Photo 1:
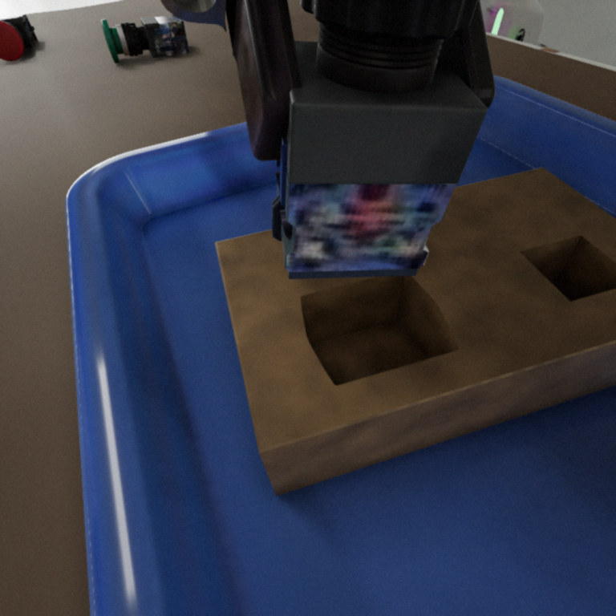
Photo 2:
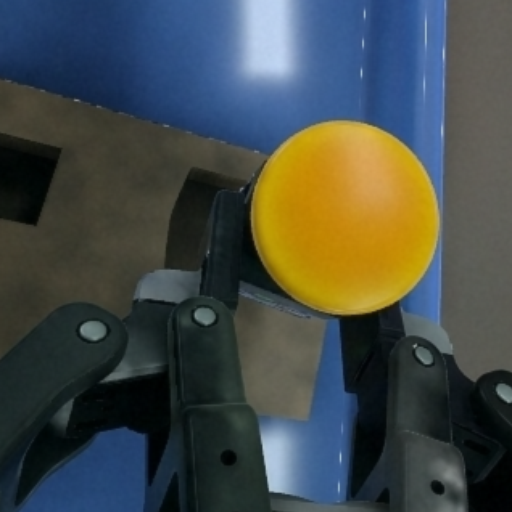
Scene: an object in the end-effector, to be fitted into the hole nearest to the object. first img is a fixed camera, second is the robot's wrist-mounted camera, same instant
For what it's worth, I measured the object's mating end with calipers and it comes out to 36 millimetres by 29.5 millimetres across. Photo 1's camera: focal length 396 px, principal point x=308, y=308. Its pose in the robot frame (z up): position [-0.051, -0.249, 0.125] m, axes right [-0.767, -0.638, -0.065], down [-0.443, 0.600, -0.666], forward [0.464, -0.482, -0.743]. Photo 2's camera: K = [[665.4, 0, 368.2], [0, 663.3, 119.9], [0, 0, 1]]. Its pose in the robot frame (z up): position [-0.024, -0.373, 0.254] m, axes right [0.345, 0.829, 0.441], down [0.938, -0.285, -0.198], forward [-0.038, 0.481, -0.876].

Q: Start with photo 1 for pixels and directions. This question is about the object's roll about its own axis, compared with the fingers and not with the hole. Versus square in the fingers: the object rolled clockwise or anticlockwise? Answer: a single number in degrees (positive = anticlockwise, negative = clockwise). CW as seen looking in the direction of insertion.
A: -10

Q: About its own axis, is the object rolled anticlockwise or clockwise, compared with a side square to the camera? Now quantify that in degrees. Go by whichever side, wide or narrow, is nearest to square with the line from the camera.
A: 16° anticlockwise

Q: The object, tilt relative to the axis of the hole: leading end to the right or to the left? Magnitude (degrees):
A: 8° left

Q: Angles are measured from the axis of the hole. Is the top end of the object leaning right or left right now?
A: Right

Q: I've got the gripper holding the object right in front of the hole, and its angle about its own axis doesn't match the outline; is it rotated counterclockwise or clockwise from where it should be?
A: It's rotated 10° clockwise from where it should be.

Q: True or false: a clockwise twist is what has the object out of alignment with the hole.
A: True

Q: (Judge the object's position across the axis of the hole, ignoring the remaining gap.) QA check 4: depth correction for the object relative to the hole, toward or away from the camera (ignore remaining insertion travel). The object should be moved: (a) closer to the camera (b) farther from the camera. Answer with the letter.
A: a

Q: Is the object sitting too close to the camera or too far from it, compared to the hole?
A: Too far
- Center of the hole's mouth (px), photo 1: x=373, y=321
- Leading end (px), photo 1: x=343, y=238
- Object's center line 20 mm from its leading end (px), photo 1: x=356, y=165
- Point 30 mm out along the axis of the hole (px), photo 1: x=381, y=239
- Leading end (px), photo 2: x=271, y=254
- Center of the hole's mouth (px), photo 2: x=231, y=229
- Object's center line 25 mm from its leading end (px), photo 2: x=290, y=244
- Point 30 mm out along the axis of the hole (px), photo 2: x=258, y=223
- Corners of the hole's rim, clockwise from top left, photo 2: x=184, y=164, x=298, y=194, x=277, y=292, x=156, y=268
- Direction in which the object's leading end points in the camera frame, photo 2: [-0.33, 0.29, 0.90]
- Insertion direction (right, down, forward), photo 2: [-0.44, 0.20, 0.88]
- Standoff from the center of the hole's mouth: 27 mm
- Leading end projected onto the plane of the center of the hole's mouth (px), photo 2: x=245, y=256
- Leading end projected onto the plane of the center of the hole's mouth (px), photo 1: x=343, y=308
